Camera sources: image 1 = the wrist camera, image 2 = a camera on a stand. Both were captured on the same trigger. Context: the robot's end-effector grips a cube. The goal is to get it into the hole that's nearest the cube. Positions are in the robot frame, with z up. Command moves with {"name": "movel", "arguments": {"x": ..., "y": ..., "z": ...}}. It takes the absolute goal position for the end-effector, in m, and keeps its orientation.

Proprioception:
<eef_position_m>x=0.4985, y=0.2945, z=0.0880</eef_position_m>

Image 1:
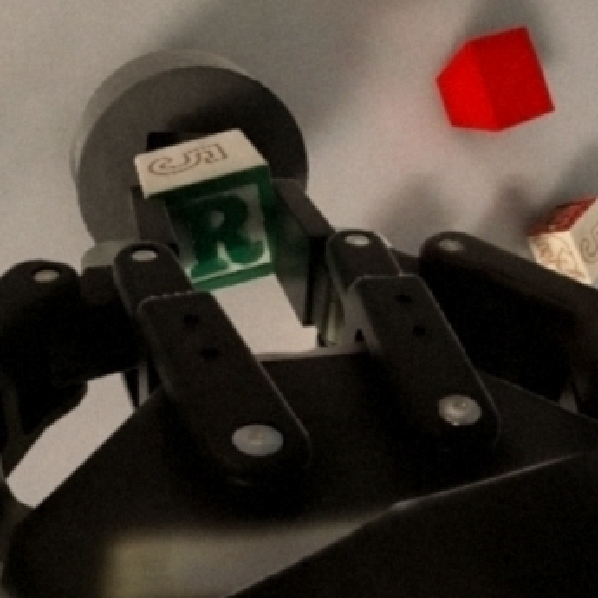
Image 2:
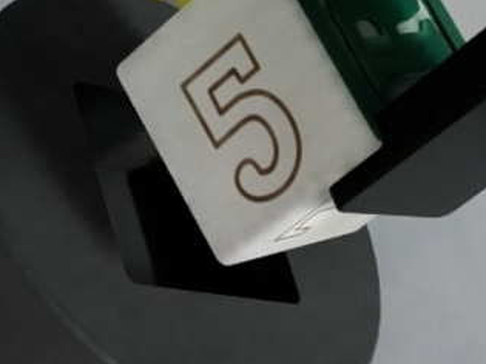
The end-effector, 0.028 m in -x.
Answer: {"name": "movel", "arguments": {"x": 0.4705, "y": 0.2945, "z": 0.0880}}
